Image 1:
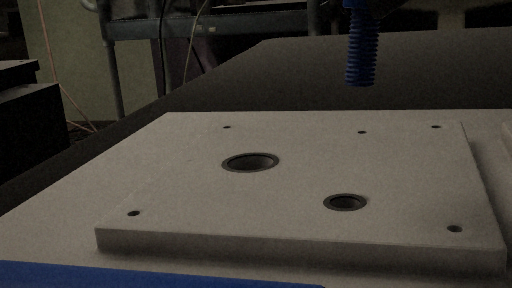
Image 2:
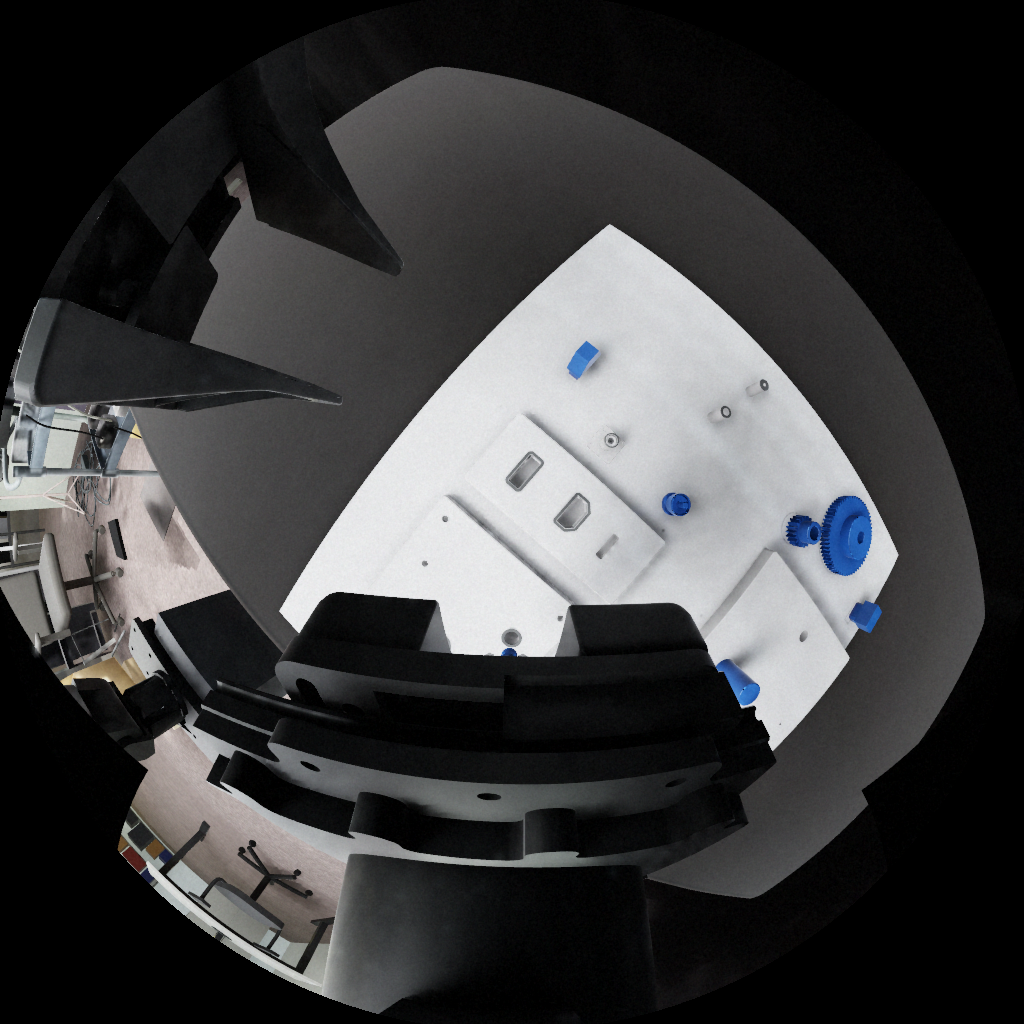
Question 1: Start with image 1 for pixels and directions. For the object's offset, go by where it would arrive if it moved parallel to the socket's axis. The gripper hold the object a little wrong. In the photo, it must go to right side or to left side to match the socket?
Left side

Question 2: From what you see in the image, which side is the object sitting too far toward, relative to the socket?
The right

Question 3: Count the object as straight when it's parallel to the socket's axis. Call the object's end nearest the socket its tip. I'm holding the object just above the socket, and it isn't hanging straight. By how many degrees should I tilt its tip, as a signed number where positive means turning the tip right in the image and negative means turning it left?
7°

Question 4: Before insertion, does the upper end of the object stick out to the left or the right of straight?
right

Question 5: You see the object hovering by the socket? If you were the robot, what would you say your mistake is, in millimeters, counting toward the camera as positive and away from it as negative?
-2.0 mm

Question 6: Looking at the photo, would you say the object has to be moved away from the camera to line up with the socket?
No

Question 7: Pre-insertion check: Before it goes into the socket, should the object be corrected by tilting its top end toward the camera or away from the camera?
Its top end should be tilted 4° toward the camera.
